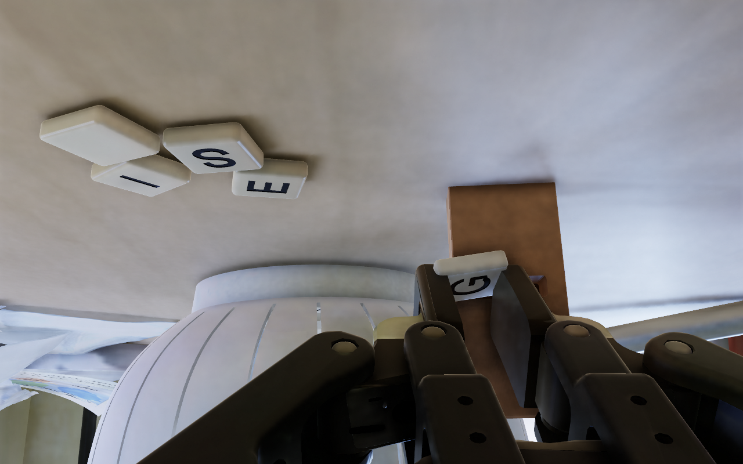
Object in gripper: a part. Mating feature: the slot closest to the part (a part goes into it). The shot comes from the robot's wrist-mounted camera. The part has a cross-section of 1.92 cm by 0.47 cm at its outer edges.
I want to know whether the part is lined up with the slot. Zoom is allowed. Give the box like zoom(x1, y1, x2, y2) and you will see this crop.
zoom(240, 150, 550, 460)
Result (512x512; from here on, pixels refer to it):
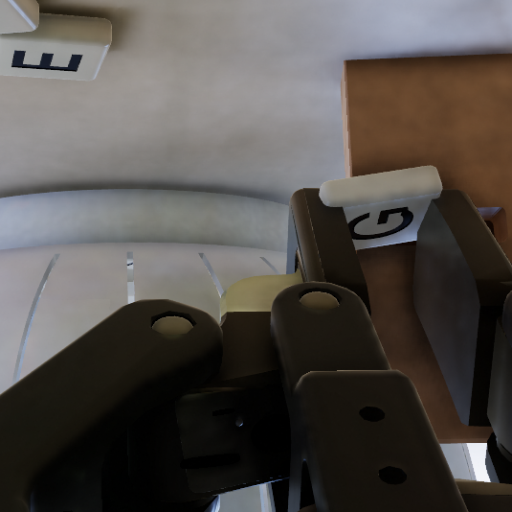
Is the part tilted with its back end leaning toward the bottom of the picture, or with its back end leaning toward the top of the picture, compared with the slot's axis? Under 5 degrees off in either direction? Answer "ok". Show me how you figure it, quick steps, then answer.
Leading end at (368, 237)
10 mm back along its center line: (375, 210)
If it were straight, that would be at (373, 226)
The difference has a component of 15.6 px toward the top of the picture
At about 6.01 px/mm, that's 15.6 / 6.01 = 2.6 mm
Its back end leans asin(2.6 / 10) = 15° that way, so its leading end points toward the bottom of the picture
So: Up
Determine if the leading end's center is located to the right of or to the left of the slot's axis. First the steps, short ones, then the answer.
Leading end at (368, 237), slot at (447, 226)
Gap along the axis ≈ 3.0 mm
Pushed straight in, it lands at (367, 240)
Its miss has a component of 80.5 px left
Scale that way ≈ 5.76 px/mm
Offset = 80.5 / 5.76 = 14.0 mm
So: Left
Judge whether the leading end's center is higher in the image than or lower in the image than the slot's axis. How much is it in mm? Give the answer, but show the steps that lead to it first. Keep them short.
Leading end at (368, 237), slot at (447, 226)
Gap along the axis ≈ 3.0 mm
Pushed straight in, it lands at (367, 240)
Its miss has a component of 13.2 px toward the bottom of the picture
Scale that way ≈ 5.65 px/mm
Offset = 13.2 / 5.65 = 2.3 mm
So: Lower, 2.3 mm
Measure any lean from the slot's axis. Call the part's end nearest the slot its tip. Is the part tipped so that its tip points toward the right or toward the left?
Its tip points toward the left.
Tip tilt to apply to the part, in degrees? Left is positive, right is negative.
-3°
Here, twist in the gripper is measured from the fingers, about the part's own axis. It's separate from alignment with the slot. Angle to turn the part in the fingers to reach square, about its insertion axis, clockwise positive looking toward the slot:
+9°
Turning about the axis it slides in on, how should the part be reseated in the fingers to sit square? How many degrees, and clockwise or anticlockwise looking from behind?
9 degrees clockwise
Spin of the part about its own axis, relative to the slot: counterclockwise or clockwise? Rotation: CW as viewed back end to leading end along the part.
Counterclockwise
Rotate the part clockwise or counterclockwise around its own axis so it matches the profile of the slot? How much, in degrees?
Clockwise, 9 degrees
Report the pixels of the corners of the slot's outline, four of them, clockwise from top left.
(386, 210), (505, 206), (508, 242), (388, 246)
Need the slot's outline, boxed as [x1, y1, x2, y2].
[386, 206, 508, 246]
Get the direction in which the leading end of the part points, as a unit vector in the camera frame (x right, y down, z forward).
[0.01, 0.52, 0.85]
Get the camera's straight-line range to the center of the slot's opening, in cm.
18.5 cm
